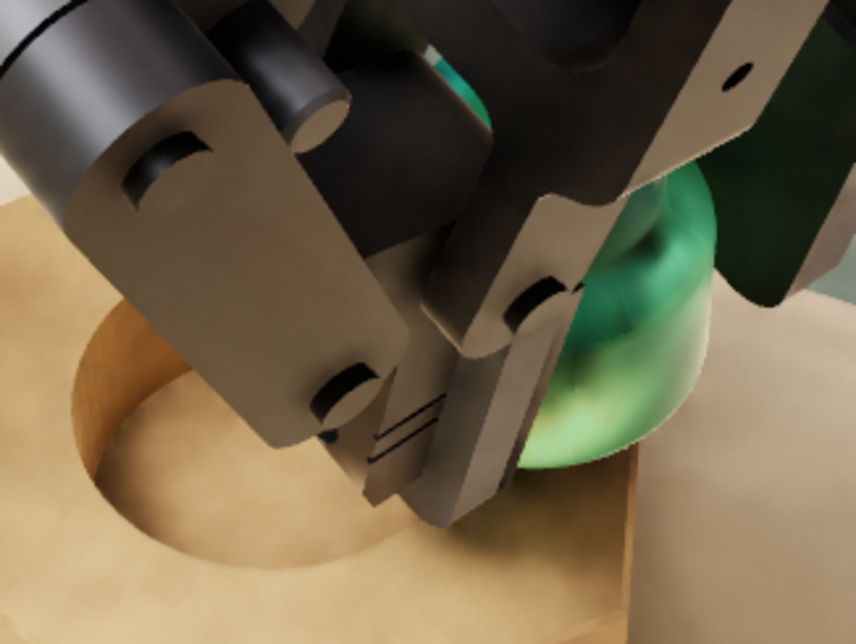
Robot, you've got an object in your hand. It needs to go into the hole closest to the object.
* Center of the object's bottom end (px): (525, 328)
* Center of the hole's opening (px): (272, 397)
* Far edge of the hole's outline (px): (273, 240)
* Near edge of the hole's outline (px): (270, 569)
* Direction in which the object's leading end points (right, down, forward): [0.10, 0.68, 0.72]
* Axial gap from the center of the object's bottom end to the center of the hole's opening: 0.003 m
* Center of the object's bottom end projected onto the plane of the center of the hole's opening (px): (525, 347)
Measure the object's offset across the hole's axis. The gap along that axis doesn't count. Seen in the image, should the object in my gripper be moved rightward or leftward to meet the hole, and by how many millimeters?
Leftward, 23 mm
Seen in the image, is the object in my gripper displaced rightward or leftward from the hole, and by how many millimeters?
Rightward, 23 mm
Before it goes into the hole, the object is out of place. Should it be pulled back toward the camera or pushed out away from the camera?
Pulled back
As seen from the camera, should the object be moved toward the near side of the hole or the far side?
near
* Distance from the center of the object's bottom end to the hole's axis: 0.023 m
